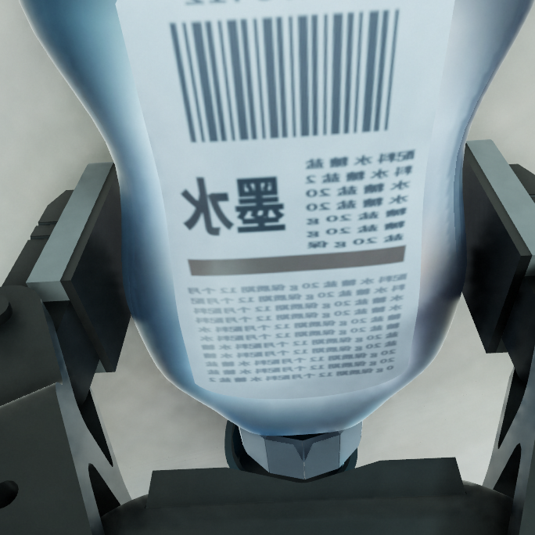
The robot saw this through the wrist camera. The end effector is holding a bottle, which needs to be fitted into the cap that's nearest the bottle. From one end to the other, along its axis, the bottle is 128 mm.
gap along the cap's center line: 13 mm
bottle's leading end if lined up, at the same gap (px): (294, 409)
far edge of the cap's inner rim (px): (296, 392)
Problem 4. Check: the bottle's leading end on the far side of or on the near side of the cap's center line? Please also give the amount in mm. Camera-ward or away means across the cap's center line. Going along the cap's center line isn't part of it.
near side, 3 mm
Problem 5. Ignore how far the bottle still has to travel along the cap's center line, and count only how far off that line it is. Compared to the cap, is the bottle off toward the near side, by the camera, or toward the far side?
Toward the near side, 3 mm.
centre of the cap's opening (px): (291, 437)
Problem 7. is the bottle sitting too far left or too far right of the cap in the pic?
too far right
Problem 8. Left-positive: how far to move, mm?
2 mm
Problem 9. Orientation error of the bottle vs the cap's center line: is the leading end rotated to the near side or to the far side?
far side
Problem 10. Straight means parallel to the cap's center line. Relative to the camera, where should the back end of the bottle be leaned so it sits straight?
Away from the camera
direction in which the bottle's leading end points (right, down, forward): [0.04, 0.74, 0.67]
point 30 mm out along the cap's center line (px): (298, 366)
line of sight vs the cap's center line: 37°
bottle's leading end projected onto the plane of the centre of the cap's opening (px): (297, 446)
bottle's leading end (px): (300, 419)
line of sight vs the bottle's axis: 33°
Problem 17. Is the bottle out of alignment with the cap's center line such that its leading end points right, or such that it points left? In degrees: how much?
right, 5°
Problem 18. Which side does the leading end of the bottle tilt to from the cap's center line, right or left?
right
